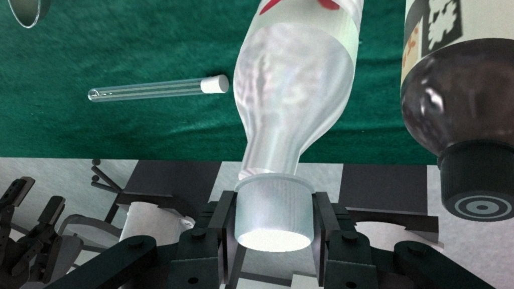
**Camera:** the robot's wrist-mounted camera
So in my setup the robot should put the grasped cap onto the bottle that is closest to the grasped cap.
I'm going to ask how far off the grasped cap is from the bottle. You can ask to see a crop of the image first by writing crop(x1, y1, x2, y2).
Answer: crop(210, 100, 370, 260)
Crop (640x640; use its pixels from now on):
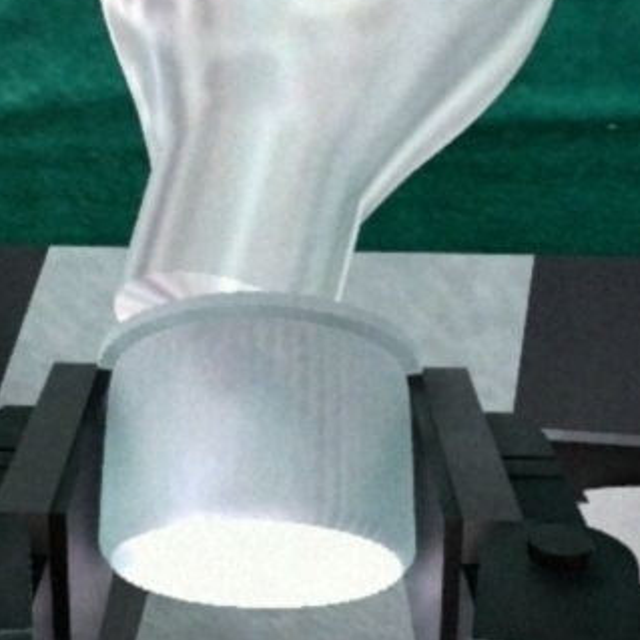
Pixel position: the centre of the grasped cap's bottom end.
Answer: (259, 365)
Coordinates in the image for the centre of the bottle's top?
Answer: (219, 332)
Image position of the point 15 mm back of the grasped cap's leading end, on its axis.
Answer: (256, 499)
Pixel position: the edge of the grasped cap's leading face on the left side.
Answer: (98, 353)
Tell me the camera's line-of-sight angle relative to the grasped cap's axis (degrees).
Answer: 66
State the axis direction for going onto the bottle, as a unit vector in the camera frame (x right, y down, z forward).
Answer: [0.24, -0.82, 0.52]
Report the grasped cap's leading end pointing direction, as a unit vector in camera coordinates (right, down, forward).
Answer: [0.04, -0.85, 0.53]
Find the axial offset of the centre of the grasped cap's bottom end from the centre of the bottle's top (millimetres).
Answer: 8
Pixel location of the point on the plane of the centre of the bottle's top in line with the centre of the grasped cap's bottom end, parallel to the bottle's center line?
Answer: (275, 297)
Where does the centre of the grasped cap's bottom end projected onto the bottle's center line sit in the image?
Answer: (202, 396)
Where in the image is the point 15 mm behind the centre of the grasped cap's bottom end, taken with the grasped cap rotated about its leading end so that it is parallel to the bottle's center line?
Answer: (227, 494)
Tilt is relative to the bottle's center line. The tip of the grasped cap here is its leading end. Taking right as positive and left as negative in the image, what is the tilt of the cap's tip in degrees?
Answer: -12°
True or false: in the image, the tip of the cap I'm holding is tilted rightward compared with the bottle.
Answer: False
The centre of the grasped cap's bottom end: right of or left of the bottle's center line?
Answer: Right
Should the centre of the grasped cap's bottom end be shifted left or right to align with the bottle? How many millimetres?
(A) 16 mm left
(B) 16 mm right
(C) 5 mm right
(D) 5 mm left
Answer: D
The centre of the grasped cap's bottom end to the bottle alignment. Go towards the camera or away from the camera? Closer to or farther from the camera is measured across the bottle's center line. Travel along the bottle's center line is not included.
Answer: Away
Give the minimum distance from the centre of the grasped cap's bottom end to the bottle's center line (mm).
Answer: 13
